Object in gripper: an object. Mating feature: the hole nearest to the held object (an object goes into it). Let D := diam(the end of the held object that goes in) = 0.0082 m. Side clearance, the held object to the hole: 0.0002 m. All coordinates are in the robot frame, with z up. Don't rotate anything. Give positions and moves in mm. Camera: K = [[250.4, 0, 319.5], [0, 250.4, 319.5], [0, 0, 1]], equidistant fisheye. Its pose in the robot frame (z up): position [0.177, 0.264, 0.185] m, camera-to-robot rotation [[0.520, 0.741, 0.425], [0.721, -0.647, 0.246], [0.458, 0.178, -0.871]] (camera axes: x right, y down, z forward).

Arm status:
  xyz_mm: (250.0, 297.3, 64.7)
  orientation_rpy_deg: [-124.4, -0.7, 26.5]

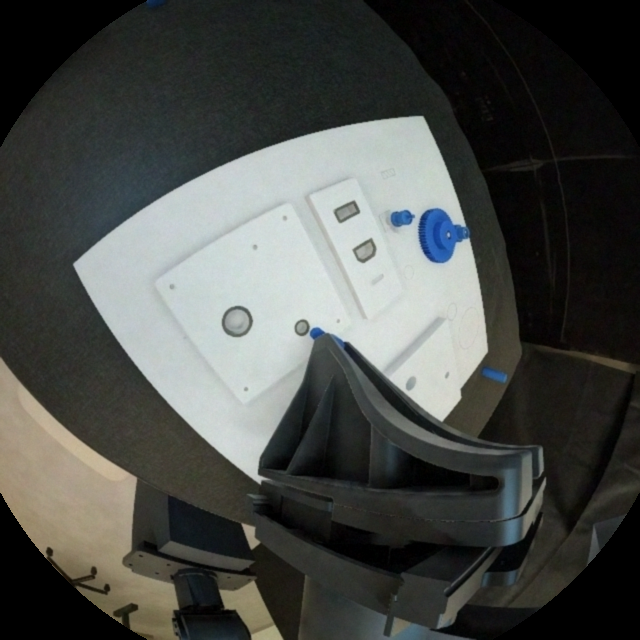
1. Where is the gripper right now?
(250.0, 297.3, 64.7)
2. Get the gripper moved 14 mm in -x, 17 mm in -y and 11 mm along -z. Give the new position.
(236.0, 280.3, 53.7)
